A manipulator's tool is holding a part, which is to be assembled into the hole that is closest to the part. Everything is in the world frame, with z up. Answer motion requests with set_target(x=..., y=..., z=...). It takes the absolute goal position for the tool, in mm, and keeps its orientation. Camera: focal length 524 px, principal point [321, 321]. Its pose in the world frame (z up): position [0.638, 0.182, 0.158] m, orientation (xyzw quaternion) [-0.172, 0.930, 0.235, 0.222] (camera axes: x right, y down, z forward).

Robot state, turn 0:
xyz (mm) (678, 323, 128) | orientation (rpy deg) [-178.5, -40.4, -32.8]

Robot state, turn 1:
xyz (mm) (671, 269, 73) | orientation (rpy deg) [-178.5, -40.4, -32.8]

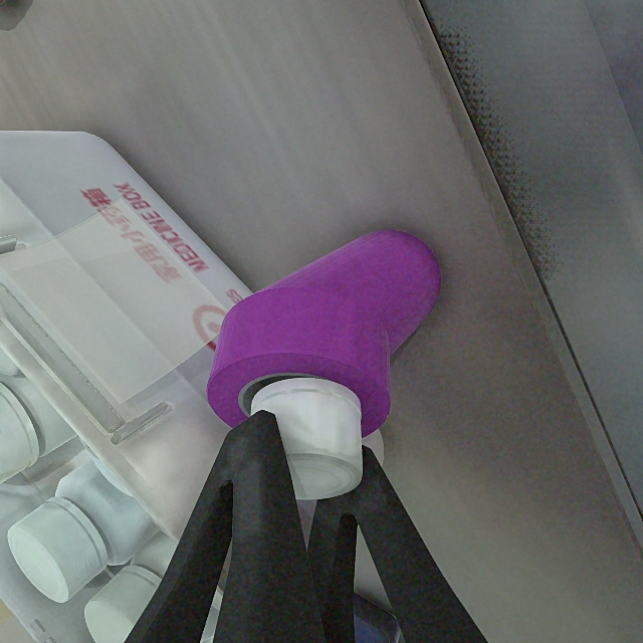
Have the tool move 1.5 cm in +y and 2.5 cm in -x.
set_target(x=646, y=284, z=73)
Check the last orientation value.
[-178.5, -40.4, -32.8]
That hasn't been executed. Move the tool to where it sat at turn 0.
set_target(x=678, y=323, z=128)
